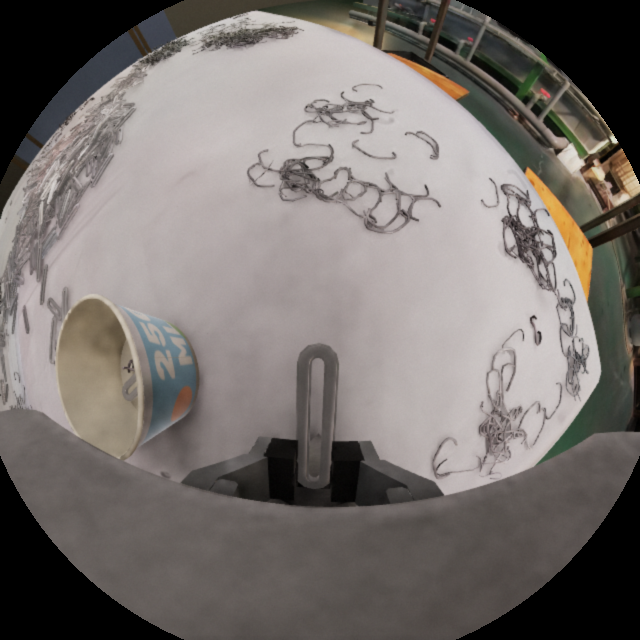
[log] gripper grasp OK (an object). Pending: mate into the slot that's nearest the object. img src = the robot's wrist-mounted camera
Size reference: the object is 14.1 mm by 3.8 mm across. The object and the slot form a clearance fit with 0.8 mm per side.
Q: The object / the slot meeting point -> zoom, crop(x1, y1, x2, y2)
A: crop(230, 350, 410, 530)
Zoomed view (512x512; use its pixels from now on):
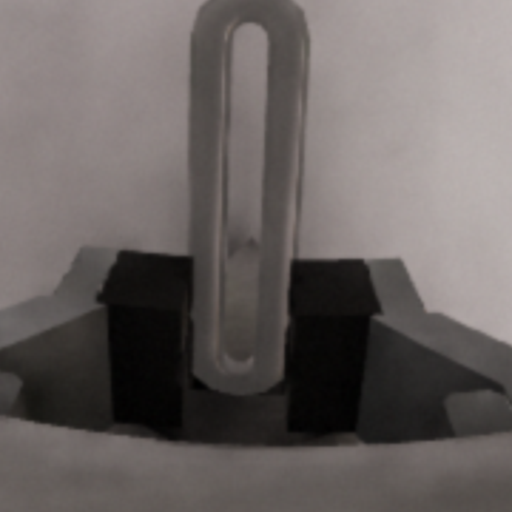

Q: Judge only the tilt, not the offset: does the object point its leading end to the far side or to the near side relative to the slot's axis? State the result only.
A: far side

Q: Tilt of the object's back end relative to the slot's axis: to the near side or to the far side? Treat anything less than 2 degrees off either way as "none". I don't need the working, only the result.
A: near side

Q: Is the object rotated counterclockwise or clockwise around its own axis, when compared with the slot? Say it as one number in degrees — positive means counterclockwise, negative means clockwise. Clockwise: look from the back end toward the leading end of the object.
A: 0

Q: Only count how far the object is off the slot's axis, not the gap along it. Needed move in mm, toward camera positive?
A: -3 mm

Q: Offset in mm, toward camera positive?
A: 3 mm
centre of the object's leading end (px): (237, 391)
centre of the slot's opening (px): (236, 383)
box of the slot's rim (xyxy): [181, 370, 290, 395]
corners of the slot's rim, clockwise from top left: (185, 370), (290, 376), (290, 395), (181, 388)
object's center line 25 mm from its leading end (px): (242, 248)
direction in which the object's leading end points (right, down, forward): [-0.04, 1.00, 0.01]
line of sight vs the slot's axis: 56 degrees

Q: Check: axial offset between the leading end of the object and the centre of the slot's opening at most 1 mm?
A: yes
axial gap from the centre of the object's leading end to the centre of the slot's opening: 0 mm
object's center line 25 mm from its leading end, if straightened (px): (244, 239)
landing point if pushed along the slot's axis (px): (237, 393)
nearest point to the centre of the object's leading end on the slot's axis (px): (236, 381)
